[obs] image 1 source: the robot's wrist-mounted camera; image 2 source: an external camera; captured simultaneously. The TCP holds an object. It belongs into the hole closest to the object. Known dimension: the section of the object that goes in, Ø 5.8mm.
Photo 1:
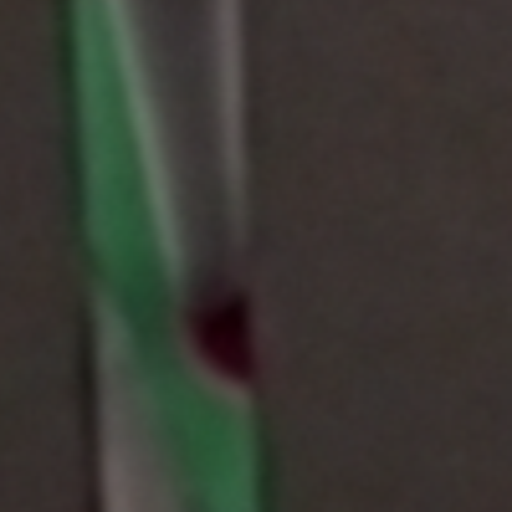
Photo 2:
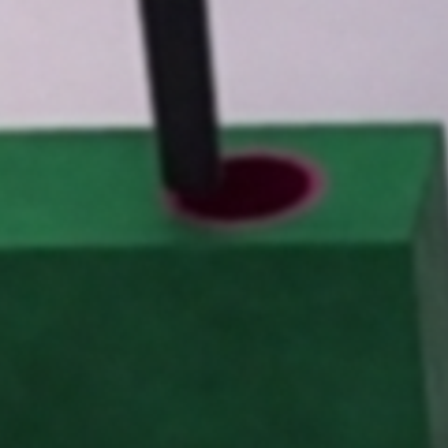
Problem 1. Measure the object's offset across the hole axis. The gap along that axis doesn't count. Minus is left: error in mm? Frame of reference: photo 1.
-4.4 mm

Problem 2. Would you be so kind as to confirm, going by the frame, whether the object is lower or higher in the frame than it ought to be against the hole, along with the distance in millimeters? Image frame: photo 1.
Higher, 2.0 mm
